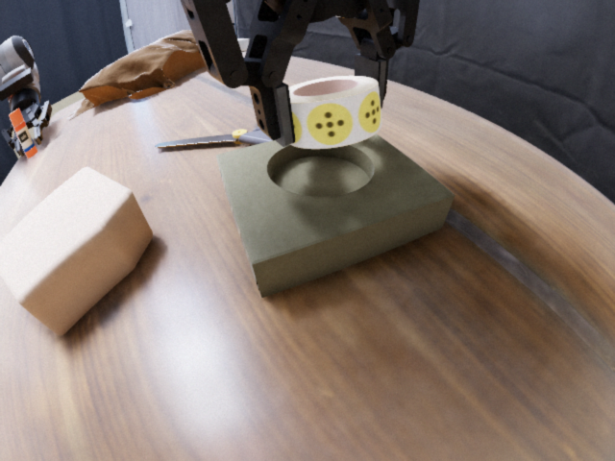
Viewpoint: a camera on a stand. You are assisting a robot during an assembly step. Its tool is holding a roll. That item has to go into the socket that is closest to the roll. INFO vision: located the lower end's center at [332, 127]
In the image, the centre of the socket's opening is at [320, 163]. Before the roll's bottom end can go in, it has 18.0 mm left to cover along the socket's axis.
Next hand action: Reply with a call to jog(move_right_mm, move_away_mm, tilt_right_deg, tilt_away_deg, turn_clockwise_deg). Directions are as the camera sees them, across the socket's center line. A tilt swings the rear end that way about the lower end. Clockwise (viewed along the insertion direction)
jog(-7.1, -16.3, 10, -3, 0)
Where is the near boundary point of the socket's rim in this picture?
[318, 196]
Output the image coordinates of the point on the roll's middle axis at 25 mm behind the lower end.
[326, 90]
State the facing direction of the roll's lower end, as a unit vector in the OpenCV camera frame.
[0.19, 0.73, 0.65]
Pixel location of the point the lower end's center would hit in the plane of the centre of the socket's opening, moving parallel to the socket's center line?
[331, 151]
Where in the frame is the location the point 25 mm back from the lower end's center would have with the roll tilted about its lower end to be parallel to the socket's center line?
[333, 90]
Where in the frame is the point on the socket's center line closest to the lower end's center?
[320, 138]
